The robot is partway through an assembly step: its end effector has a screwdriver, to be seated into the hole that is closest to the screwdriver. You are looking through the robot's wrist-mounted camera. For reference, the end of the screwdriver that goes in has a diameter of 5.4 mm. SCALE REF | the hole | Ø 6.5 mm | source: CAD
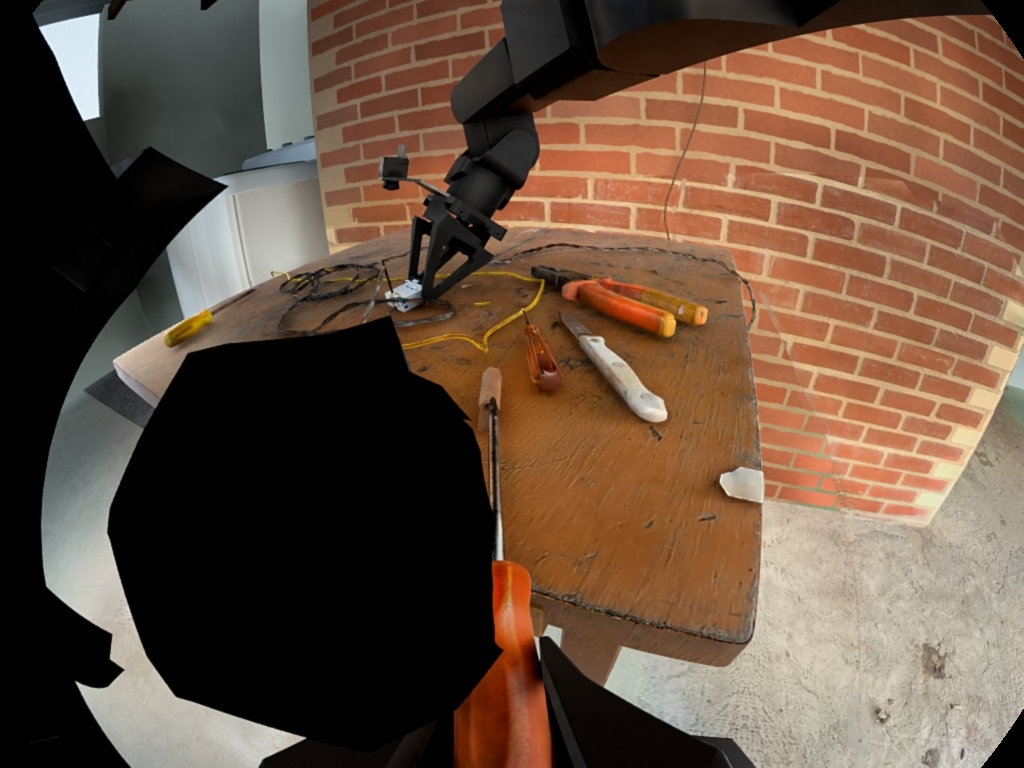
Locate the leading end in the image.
(493, 397)

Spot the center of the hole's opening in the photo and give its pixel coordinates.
(488, 408)

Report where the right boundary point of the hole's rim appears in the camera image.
(494, 408)

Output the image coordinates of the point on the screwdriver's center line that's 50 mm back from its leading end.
(494, 461)

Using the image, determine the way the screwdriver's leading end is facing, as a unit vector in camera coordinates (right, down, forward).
[-0.05, -0.53, 0.84]

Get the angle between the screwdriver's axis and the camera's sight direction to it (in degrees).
34°

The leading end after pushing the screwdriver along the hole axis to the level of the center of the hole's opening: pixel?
(493, 393)

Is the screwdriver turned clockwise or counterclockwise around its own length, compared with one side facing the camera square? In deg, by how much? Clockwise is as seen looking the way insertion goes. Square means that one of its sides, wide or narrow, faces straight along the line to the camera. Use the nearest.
Hard to tell from this view: somewhere between 6° clockwise and 23° counterclockwise. A closer look or another angle would help.

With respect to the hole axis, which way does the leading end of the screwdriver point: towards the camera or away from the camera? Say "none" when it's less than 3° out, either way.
none

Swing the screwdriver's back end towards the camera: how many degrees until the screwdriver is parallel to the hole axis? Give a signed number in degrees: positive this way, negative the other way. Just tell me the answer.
1

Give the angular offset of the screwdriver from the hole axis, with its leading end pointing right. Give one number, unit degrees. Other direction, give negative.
-4

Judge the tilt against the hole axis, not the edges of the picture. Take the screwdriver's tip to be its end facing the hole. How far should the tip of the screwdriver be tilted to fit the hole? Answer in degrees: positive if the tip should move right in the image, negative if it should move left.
+4°

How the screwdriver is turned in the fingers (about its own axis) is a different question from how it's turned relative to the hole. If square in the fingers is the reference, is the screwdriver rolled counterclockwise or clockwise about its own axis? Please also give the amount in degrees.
Can't tell exactly from this view: probably between 16° clockwise and 13° counterclockwise. A closer look or another angle would help.

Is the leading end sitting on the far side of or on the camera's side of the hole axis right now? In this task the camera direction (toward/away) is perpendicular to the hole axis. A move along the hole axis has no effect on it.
Camera's side

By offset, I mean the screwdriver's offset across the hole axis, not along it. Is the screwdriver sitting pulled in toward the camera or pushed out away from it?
Pulled in toward the camera, 9.5 mm.
